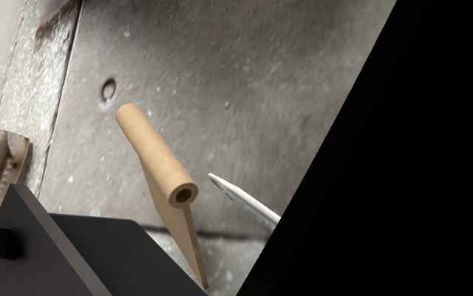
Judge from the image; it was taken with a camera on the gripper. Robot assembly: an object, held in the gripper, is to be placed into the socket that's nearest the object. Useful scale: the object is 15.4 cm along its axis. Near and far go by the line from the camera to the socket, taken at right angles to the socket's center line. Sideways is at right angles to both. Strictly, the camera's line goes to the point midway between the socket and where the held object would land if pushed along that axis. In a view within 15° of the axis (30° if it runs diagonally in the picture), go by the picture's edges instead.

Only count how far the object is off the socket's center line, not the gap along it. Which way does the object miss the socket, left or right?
right

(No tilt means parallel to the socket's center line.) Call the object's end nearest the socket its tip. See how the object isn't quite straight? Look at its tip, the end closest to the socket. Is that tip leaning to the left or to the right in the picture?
Left

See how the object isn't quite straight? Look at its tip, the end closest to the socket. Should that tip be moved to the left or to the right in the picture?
Right

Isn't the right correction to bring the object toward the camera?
No

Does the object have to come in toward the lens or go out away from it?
out

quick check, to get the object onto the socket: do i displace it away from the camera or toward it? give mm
away from the camera, 2.3 mm
